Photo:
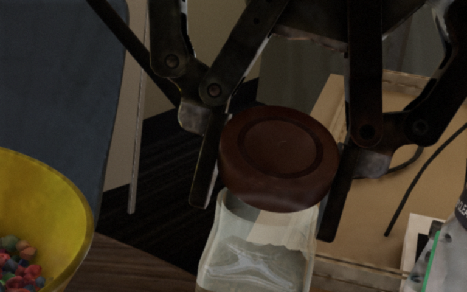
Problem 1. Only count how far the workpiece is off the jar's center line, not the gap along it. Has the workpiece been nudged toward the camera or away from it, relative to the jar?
Away from it

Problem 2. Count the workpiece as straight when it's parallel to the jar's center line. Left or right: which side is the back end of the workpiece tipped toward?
Right

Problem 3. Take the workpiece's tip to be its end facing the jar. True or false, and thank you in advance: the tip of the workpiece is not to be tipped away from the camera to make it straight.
True

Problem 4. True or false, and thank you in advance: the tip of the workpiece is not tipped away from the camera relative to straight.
False
